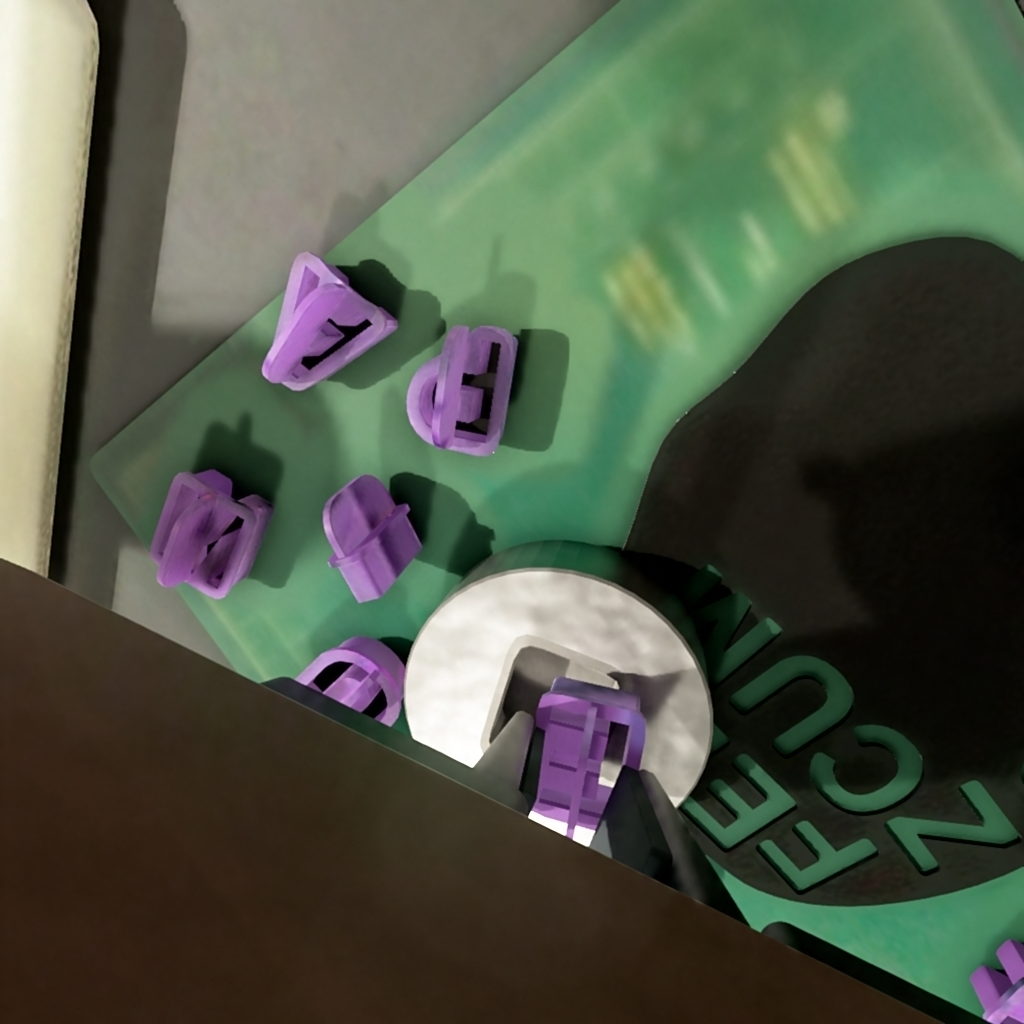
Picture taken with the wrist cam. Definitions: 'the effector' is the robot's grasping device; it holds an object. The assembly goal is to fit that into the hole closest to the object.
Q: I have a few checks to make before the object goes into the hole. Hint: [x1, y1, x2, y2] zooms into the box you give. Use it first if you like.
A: [450, 560, 830, 940]
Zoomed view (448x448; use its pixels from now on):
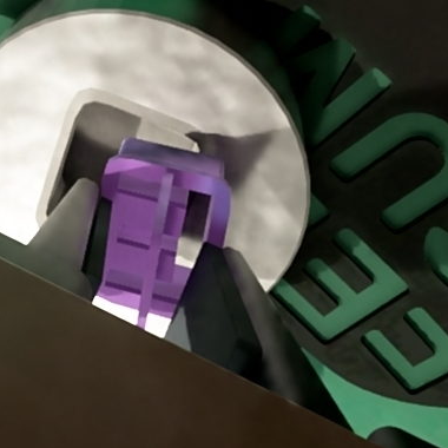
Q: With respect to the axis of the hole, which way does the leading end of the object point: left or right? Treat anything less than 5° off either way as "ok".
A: ok
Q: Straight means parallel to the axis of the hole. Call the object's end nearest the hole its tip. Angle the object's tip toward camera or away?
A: toward
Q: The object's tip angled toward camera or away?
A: away
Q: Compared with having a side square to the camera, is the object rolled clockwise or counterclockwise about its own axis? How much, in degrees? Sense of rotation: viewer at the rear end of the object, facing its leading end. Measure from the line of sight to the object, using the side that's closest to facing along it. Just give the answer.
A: Counterclockwise, 0.9°
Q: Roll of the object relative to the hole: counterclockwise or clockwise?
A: Counterclockwise
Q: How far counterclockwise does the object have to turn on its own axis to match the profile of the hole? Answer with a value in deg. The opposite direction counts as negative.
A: -10.9
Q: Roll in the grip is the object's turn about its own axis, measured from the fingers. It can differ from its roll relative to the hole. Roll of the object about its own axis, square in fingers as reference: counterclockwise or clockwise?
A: Counterclockwise
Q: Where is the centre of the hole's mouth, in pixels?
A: [118, 184]
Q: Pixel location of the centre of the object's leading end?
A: [163, 206]
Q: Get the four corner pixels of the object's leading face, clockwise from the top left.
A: [123, 135], [225, 158], [202, 277], [104, 252]
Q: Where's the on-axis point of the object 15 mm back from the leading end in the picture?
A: [154, 253]
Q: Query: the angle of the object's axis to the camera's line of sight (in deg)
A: 29.7°
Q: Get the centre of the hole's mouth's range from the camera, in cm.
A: 15.2 cm
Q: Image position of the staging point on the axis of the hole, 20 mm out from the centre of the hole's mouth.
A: [99, 251]
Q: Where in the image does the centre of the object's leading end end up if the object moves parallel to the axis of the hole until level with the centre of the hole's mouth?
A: [165, 195]
